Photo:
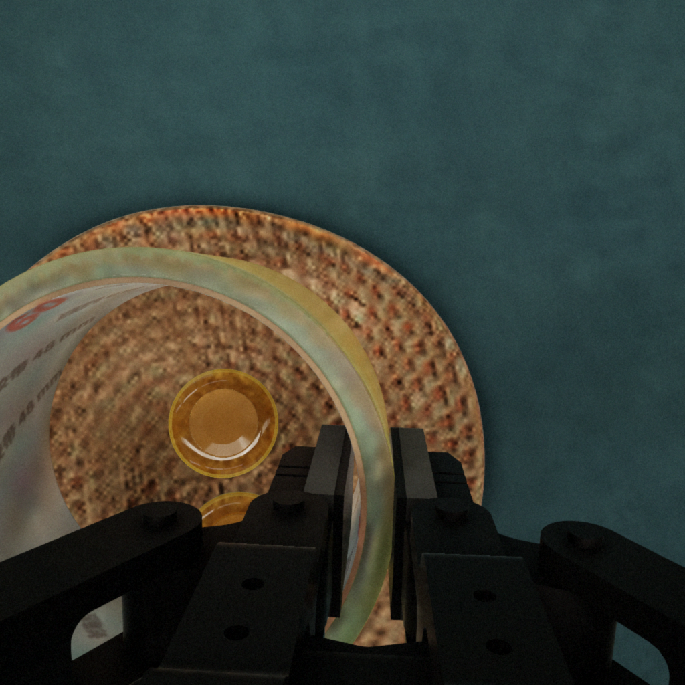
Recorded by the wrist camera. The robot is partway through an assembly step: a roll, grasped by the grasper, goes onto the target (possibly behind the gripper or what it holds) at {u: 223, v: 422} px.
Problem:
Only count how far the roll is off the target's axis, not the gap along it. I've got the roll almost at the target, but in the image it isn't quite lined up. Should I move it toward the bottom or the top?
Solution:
top
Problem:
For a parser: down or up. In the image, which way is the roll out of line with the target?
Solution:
down
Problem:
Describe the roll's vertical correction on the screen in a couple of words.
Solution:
Move it up
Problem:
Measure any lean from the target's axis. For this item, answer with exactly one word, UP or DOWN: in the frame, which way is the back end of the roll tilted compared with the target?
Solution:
DOWN
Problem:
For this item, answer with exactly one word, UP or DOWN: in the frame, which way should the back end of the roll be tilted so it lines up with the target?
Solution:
UP
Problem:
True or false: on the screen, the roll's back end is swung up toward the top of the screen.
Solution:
False
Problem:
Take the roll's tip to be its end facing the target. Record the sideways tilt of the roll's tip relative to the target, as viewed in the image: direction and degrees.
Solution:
Right, 10°
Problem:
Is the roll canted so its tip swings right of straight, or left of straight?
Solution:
Right
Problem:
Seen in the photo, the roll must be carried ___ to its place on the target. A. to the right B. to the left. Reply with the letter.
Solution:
A
